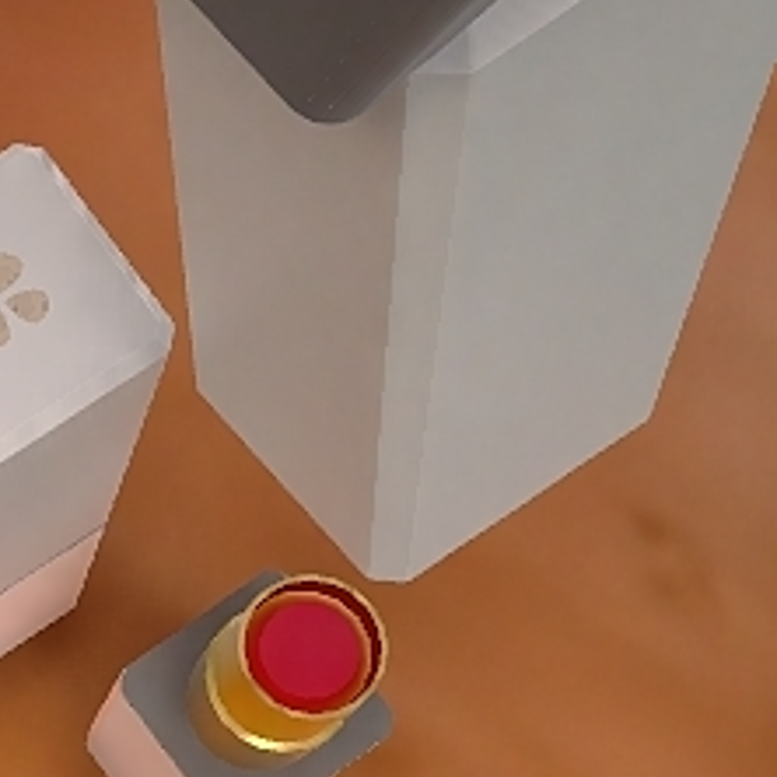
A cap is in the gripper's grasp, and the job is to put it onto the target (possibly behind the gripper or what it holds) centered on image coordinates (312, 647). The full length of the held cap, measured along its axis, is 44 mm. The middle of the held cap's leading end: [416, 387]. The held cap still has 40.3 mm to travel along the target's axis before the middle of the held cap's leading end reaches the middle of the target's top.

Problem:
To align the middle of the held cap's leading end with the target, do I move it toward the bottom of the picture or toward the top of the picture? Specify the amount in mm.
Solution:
down, 7.4 mm
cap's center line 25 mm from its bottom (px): [447, 108]
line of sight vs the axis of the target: 19°
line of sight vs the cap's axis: 33°

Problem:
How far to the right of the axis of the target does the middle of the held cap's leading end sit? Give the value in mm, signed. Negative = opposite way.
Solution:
-2.8

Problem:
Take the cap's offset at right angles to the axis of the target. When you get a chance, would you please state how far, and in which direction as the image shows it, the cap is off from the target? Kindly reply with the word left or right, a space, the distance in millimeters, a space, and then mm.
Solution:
left 2.8 mm
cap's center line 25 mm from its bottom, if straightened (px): [571, 186]
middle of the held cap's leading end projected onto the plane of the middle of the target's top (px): [277, 566]

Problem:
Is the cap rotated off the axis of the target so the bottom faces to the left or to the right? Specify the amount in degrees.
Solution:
right, 13°

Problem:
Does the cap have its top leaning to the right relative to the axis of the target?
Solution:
no

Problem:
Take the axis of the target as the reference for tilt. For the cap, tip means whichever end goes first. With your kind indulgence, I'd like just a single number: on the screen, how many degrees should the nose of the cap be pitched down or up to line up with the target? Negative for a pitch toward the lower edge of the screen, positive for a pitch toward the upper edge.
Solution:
+11°

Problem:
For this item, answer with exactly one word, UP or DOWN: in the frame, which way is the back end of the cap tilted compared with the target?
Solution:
UP
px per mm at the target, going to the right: 11.4
